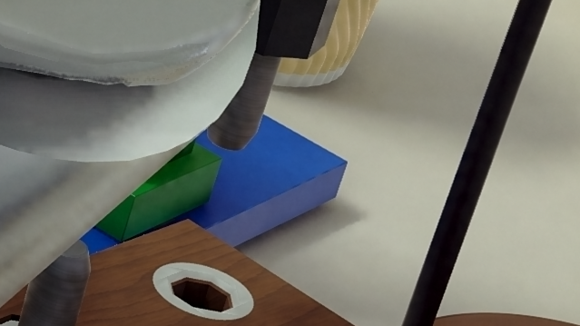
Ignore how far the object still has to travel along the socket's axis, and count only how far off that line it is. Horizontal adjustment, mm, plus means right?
5 mm

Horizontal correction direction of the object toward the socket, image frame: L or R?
R

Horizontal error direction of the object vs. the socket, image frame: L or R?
L

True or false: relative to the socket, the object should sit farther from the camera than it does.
False
